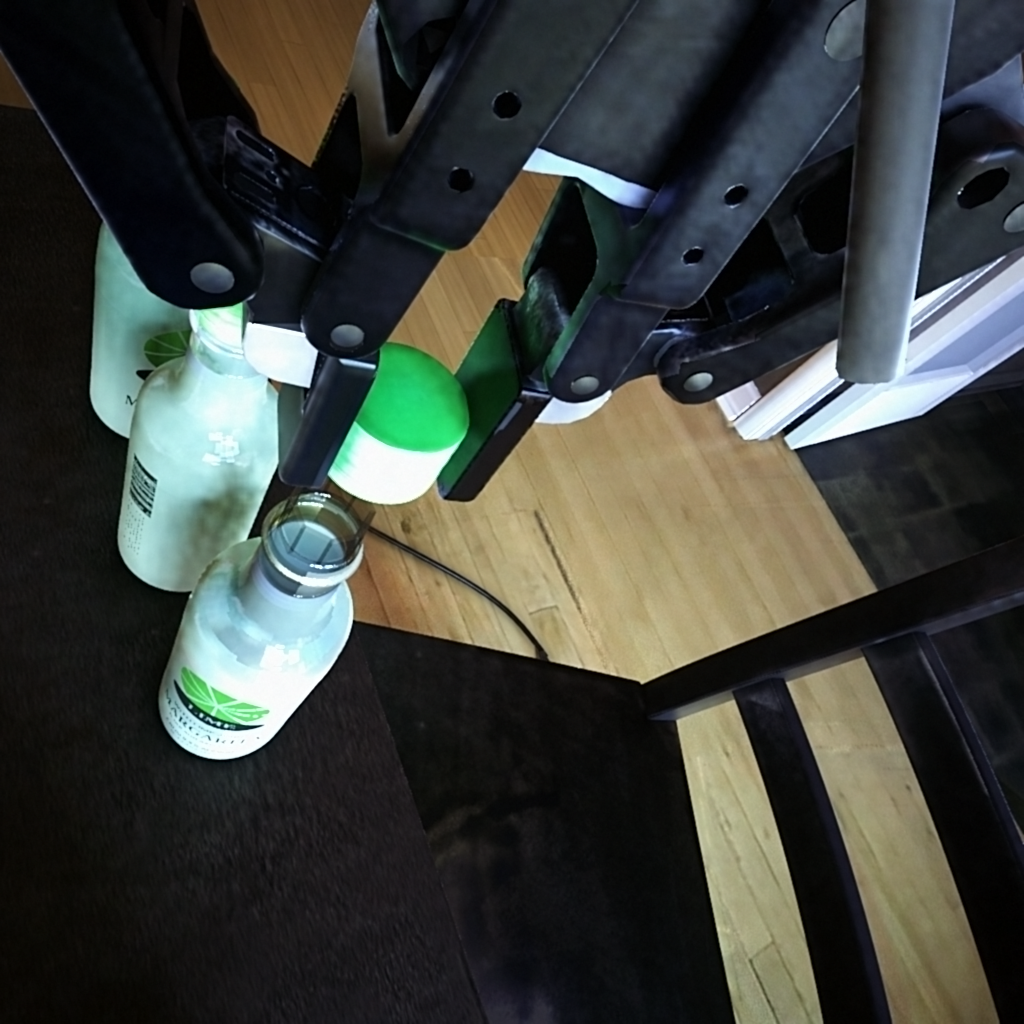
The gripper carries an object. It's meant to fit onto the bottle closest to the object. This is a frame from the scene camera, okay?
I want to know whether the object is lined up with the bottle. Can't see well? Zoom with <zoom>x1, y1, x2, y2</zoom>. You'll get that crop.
<zoom>190, 330, 470, 610</zoom>
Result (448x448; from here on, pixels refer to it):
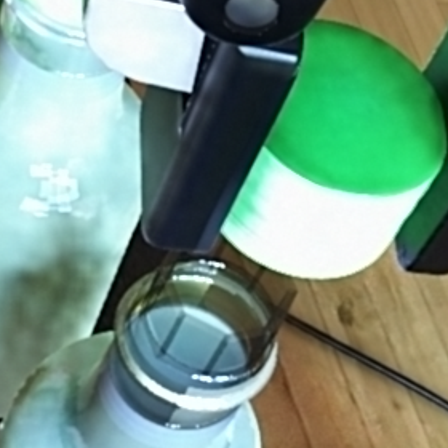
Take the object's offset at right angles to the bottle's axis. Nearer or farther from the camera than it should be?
nearer
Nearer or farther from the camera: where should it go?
farther
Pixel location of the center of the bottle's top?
(229, 280)
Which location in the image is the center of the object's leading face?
(299, 189)
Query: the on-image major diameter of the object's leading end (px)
210 px
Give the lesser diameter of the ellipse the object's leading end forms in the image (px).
159 px
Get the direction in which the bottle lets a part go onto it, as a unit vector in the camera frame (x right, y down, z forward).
[-0.45, 0.48, 0.75]
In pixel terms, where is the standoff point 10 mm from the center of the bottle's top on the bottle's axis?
(249, 245)
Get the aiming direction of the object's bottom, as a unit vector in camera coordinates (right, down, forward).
[-0.45, 0.49, 0.75]
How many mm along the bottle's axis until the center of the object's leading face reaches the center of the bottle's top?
31.9 mm
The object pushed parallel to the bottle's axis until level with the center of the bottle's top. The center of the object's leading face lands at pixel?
(229, 308)
